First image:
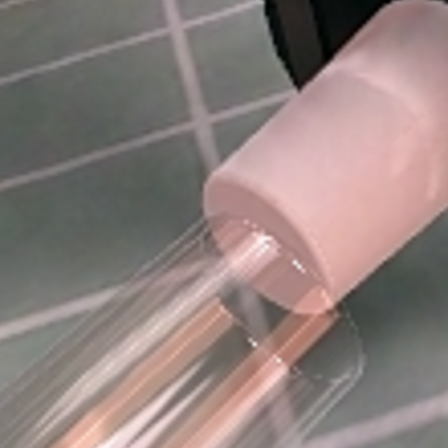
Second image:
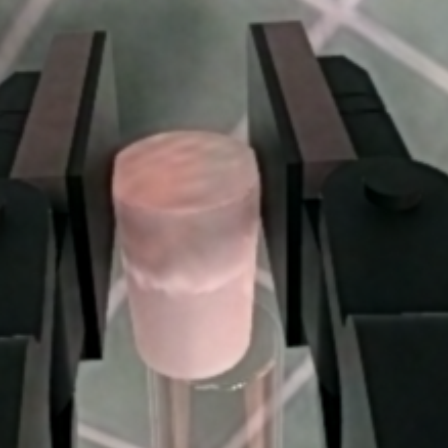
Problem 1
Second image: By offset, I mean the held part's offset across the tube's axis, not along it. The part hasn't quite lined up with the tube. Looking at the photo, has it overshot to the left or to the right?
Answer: It has overshot to the left.

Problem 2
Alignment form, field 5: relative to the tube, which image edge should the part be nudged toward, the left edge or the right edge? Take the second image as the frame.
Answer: Right edge

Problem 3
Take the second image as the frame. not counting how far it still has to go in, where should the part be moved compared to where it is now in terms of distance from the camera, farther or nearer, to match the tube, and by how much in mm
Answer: farther, 3.1 mm
